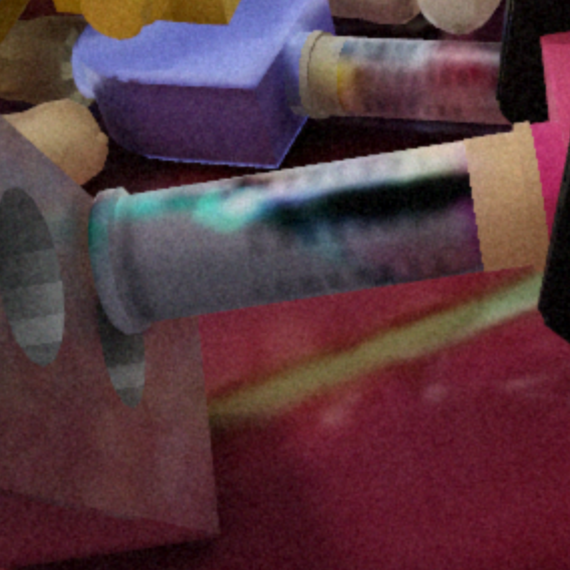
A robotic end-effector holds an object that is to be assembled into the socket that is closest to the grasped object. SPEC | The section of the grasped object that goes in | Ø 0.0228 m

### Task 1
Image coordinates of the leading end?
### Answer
(111, 262)

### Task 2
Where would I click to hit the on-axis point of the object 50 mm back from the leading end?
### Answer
(422, 213)

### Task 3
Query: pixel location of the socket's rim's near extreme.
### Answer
(100, 340)

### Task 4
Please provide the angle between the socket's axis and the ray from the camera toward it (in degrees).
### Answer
73.7°

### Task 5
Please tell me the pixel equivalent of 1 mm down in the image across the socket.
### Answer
6.2

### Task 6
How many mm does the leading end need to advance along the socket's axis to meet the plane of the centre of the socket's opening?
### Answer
1 mm

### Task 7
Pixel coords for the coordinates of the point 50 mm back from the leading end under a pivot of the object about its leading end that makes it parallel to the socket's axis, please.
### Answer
(422, 211)

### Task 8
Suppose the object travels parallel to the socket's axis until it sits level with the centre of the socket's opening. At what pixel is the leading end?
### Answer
(104, 263)
